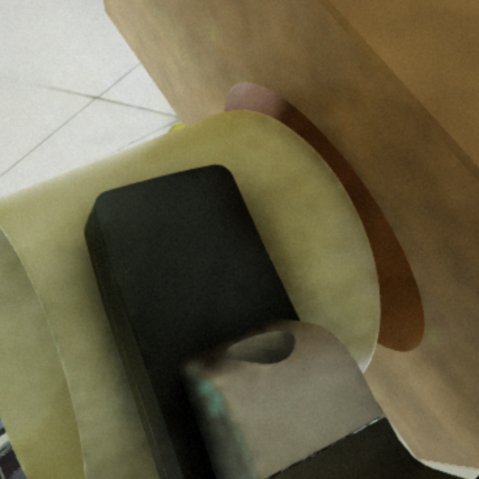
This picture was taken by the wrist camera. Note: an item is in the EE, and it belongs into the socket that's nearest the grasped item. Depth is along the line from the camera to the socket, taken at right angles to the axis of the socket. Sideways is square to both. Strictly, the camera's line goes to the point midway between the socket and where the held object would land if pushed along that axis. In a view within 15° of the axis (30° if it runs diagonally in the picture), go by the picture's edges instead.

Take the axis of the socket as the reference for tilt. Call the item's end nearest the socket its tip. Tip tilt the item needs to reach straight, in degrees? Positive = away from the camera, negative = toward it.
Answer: -20°
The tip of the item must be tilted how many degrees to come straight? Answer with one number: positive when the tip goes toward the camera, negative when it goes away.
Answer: +20°
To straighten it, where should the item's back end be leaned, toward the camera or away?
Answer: It should be leaned away from the camera.
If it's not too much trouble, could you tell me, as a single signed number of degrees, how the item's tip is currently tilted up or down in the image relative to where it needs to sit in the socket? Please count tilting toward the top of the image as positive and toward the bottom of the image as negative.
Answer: -7°
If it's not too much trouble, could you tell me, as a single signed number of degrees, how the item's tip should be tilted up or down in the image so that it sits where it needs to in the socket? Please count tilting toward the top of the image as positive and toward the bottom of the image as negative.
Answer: +7°
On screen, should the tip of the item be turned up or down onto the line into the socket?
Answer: up
